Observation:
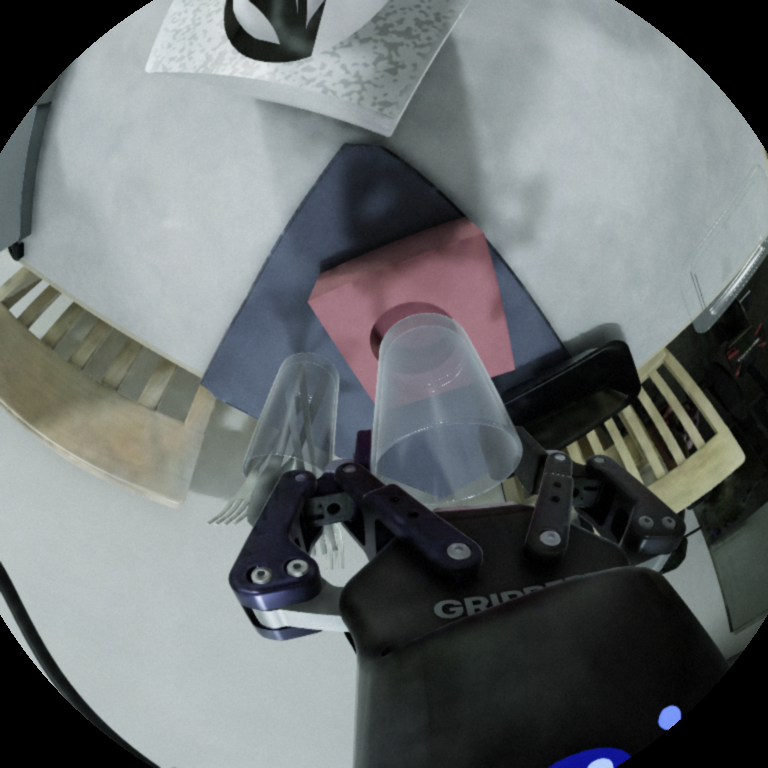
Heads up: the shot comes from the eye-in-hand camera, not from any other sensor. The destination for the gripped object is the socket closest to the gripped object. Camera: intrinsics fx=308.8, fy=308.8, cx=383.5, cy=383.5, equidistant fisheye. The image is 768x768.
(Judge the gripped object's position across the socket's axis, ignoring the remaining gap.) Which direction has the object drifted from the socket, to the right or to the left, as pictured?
It has drifted to the right.
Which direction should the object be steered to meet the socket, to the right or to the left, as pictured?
It should be steered to the left.
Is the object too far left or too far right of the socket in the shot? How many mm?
Right, 6.4 mm
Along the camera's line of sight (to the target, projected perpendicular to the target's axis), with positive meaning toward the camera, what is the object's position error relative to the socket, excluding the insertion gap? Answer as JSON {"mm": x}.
{"mm": 4.7}
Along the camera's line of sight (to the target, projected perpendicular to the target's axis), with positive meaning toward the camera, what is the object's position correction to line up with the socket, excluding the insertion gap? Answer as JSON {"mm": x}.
{"mm": -4.7}
